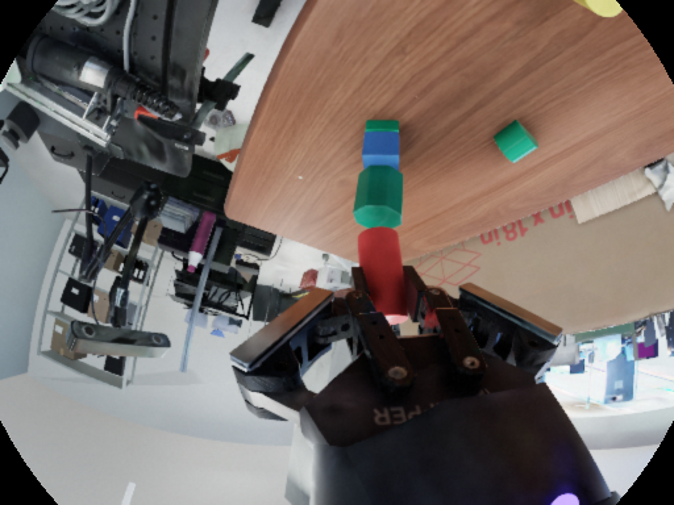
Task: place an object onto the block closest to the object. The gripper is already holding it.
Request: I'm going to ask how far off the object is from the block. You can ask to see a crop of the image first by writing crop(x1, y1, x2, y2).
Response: crop(300, 160, 500, 360)
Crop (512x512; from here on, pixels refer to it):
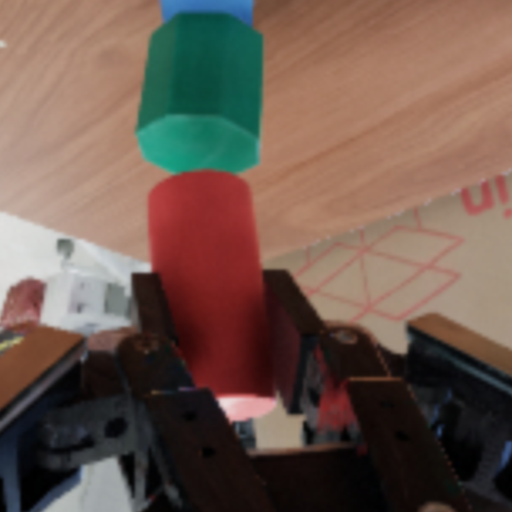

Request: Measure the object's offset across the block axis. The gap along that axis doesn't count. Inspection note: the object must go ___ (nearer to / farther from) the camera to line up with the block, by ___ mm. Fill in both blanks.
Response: Farther from, 8 mm

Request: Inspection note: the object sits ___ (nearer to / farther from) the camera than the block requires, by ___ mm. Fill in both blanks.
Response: Nearer to, 8 mm

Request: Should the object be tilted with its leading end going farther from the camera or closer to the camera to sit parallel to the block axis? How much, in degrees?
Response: closer, 5.2°

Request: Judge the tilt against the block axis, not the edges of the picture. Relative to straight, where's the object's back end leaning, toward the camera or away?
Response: It's leaning toward the camera.
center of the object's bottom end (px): [199, 197]
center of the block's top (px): [198, 150]
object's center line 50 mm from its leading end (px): [214, 369]
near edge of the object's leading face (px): [201, 168]
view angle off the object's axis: 58.9°
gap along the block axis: 20 mm
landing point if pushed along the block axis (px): [204, 137]
